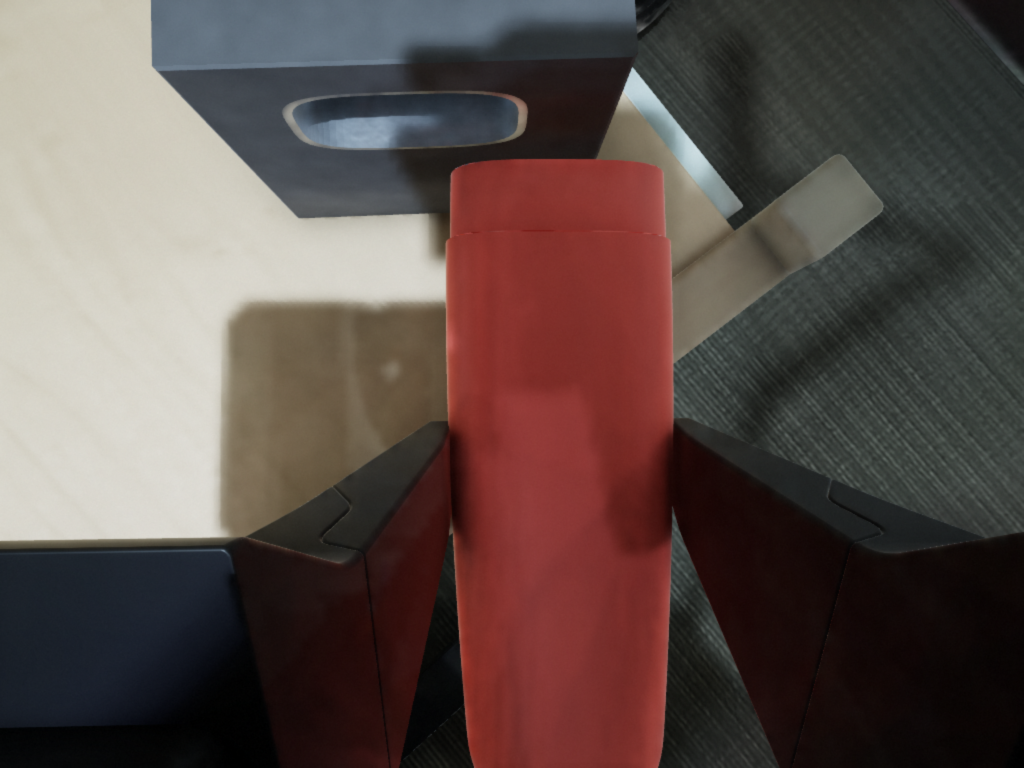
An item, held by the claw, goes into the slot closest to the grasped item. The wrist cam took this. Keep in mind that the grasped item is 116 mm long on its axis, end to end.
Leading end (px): (555, 180)
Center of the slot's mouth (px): (409, 122)
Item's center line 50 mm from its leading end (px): (558, 437)
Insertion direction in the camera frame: [-0.05, -1.00, 0.06]
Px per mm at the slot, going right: 5.1
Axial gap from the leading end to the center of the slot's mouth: 0.013 m
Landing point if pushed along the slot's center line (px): (552, 115)
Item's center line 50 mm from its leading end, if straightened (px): (570, 436)
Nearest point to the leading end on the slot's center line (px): (411, 187)

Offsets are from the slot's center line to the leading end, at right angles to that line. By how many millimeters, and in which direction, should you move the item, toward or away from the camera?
1 mm away from the camera

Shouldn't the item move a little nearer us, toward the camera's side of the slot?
No

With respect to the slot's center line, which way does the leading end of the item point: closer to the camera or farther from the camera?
Farther

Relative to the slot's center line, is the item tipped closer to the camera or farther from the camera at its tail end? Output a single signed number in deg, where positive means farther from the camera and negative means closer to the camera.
-2

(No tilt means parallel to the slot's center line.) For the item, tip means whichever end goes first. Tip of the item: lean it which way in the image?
Left

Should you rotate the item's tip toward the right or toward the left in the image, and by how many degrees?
Toward the left, 3°
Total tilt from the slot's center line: 3°
